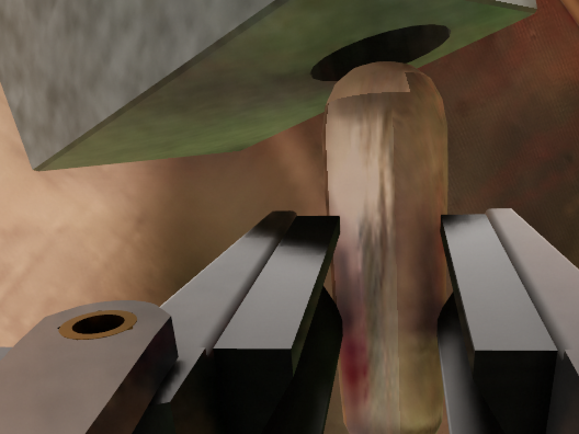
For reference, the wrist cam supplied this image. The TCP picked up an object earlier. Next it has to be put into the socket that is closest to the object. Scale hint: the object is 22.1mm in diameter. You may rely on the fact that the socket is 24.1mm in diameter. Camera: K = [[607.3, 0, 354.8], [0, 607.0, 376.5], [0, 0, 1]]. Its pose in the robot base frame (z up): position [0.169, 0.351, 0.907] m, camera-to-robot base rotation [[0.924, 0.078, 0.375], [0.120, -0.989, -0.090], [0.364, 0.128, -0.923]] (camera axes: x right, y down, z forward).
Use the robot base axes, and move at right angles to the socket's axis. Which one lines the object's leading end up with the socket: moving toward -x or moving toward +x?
-x
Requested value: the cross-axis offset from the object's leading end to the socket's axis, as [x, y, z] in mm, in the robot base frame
[-1.4, -0.6, 2.9]
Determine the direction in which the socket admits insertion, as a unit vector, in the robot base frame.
[-0.39, 0.92, 0.00]
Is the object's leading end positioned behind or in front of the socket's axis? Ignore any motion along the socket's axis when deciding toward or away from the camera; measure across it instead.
behind
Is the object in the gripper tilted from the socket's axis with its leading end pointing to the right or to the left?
right
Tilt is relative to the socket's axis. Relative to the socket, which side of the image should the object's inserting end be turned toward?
Left
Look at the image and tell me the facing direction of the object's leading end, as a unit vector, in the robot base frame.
[-0.21, 0.97, 0.09]
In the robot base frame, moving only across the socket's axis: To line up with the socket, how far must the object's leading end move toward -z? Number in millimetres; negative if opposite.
-2.9
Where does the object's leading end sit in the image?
(382, 66)
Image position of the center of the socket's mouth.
(379, 55)
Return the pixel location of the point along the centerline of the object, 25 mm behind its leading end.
(386, 214)
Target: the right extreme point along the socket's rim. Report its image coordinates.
(451, 33)
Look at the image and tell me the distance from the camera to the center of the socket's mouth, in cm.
11.6 cm
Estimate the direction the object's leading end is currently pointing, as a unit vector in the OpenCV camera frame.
[-0.04, -0.97, -0.25]
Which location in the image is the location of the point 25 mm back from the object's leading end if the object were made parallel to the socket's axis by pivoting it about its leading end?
(415, 210)
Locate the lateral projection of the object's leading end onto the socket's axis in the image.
(381, 61)
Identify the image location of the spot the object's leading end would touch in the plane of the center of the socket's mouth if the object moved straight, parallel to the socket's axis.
(381, 59)
